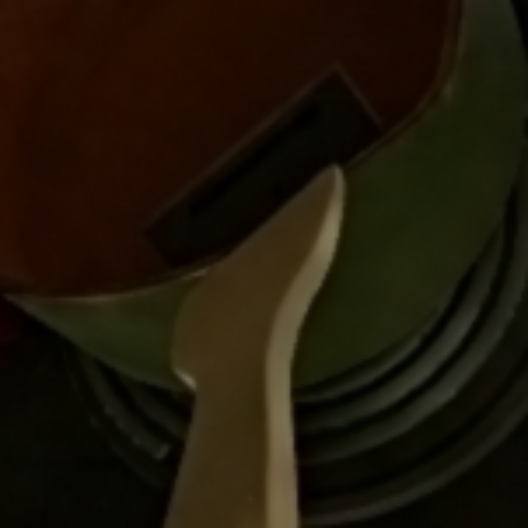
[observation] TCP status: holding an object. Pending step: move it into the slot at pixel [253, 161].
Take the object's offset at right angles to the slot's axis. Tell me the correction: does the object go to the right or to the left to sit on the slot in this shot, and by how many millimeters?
To the left, 7.6 millimeters

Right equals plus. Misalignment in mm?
7.6 mm

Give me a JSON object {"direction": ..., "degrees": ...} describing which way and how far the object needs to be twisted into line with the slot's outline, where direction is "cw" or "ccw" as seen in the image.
{"direction": "cw", "degrees": 3}

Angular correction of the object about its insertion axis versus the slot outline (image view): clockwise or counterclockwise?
clockwise

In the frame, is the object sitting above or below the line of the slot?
Below

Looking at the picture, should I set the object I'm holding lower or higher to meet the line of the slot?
higher

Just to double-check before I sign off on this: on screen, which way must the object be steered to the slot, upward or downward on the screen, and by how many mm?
Upward, 3.7 mm
